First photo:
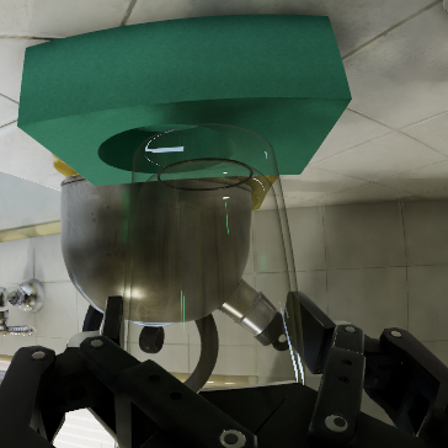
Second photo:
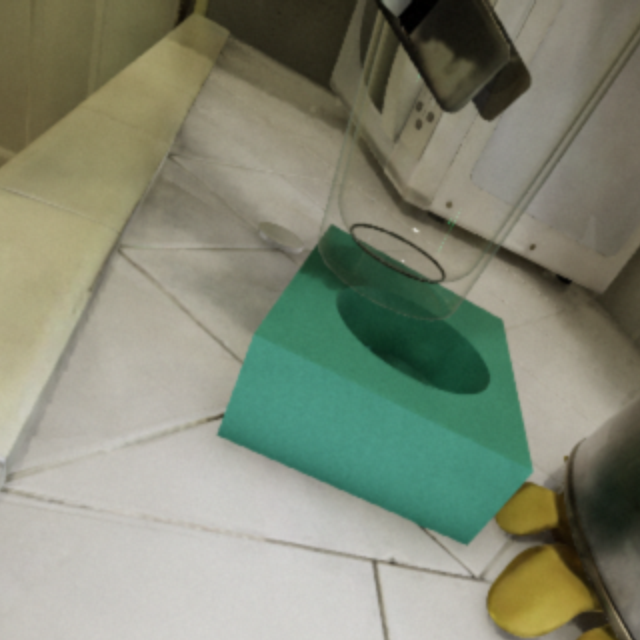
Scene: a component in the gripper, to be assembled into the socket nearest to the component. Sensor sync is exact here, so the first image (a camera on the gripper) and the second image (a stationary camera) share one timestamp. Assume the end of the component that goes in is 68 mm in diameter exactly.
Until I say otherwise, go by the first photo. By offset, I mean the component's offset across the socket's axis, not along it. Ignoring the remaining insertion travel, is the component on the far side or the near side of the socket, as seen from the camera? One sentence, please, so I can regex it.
It is on the near side.
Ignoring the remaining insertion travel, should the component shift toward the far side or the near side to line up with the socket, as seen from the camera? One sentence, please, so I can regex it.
It should shift toward the far side.
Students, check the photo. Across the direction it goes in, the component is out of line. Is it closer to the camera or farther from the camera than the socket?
Closer
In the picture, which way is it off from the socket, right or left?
right
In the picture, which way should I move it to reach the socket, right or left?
left
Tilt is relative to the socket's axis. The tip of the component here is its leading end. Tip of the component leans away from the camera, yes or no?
Yes
